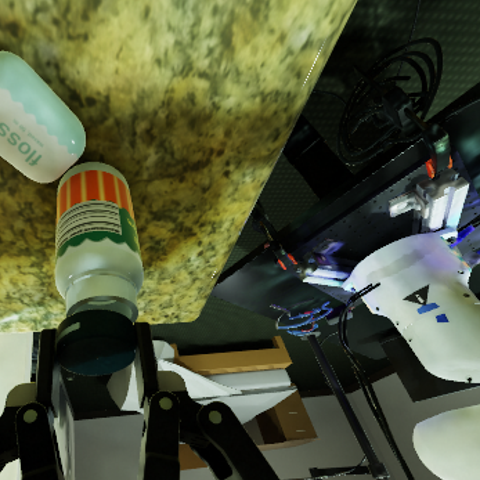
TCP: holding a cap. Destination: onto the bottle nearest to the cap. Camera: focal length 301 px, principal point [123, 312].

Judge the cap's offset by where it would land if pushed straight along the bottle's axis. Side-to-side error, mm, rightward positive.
-4 mm
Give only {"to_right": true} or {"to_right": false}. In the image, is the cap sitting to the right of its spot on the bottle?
{"to_right": false}
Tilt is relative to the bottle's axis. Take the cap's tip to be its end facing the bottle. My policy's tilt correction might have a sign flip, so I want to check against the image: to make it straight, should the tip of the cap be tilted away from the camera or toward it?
The tip should be tilted toward the camera.
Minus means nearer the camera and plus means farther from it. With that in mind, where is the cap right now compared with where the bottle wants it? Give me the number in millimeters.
+2 mm
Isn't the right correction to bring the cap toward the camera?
Yes
